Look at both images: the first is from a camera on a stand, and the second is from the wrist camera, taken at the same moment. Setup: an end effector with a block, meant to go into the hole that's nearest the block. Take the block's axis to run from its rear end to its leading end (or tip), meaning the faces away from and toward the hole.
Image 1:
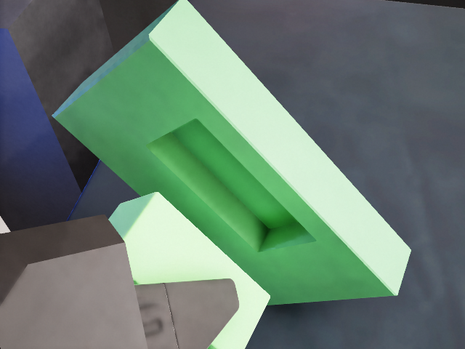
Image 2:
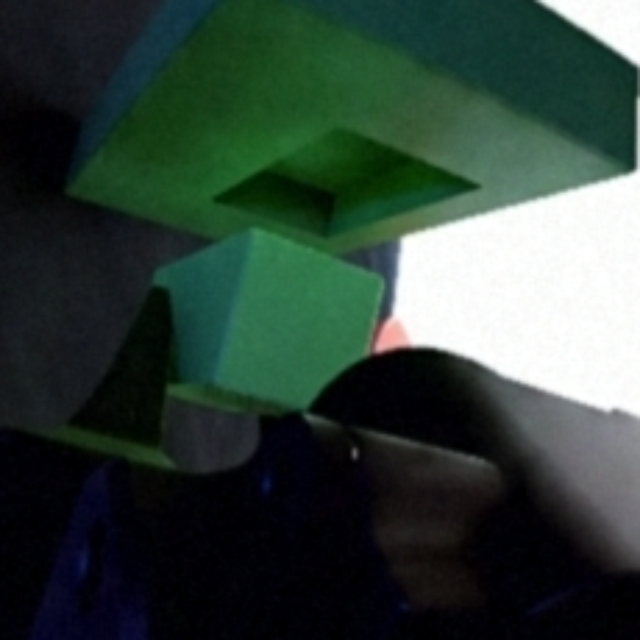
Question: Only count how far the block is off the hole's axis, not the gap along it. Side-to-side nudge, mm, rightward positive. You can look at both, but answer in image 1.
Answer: 1 mm
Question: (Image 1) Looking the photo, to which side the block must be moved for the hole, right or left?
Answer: Right
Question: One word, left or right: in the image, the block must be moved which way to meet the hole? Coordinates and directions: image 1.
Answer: right
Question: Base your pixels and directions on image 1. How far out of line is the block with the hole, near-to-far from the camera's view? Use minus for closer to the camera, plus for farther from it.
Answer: +13 mm
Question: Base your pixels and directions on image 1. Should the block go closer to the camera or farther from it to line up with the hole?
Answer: Closer
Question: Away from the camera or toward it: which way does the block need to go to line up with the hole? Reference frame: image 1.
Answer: toward
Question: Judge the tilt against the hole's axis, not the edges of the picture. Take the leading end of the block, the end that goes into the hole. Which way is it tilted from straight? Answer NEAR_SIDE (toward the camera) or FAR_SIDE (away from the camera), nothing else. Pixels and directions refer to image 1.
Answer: NEAR_SIDE
